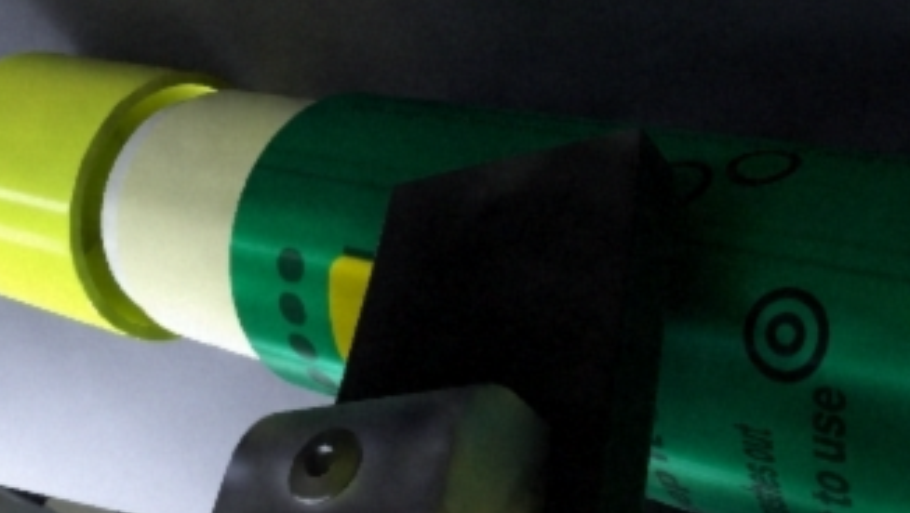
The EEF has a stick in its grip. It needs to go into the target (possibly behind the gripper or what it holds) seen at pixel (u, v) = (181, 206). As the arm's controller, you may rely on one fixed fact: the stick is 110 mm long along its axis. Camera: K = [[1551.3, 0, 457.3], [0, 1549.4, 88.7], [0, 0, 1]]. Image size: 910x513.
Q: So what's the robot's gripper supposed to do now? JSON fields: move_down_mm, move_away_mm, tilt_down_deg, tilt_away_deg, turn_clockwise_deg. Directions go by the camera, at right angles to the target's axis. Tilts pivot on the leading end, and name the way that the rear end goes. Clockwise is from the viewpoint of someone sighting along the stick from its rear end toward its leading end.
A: {"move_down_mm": 0.2, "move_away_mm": 1.7, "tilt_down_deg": 0, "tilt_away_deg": 5, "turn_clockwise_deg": 0}

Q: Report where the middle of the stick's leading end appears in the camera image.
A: (194, 208)

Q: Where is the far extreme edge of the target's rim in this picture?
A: (266, 226)

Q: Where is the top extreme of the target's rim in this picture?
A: (210, 87)

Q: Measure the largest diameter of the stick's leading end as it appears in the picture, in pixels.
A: 226 px

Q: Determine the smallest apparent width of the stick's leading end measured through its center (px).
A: 178 px

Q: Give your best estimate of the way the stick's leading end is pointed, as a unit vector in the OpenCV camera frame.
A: [-0.73, -0.08, 0.68]

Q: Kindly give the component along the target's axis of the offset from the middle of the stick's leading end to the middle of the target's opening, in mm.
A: 4 mm

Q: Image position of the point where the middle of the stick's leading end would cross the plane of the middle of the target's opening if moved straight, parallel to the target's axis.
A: (170, 203)
